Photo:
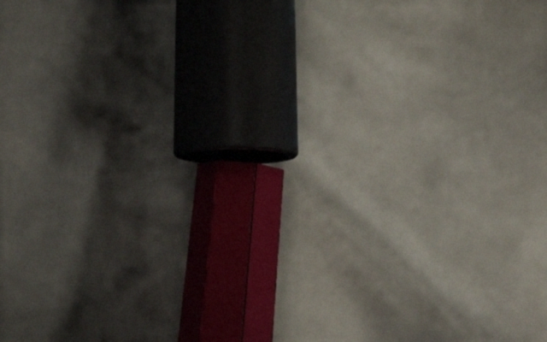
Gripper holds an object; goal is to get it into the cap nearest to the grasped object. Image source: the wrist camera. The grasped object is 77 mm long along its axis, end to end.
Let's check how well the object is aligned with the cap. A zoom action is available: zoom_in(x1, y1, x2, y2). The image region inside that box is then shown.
zoom_in(100, 52, 390, 342)
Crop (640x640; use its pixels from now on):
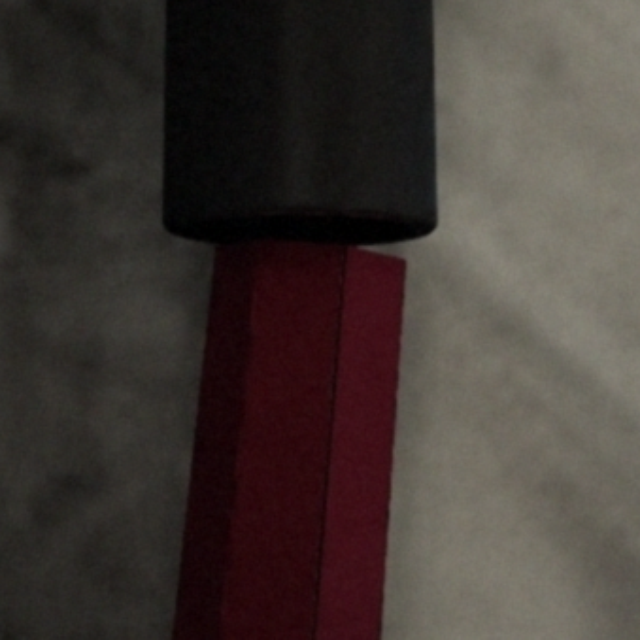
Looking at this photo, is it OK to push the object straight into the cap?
Not yet. Tilt the object's tail end 5 degrees right and 4 degrees farther from the camera, pivoting on its leading end. Move the object 1 mm left and 2 mm closer to the camera. Then push it straight in.
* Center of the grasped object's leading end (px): [314, 259]
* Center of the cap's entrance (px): [302, 232]
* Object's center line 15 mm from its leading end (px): [293, 498]
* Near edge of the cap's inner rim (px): [301, 213]
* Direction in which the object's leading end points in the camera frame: [0.07, -0.98, 0.17]
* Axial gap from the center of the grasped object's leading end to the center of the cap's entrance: 2 mm
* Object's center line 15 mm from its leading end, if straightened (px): [314, 495]
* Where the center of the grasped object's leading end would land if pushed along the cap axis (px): [314, 236]
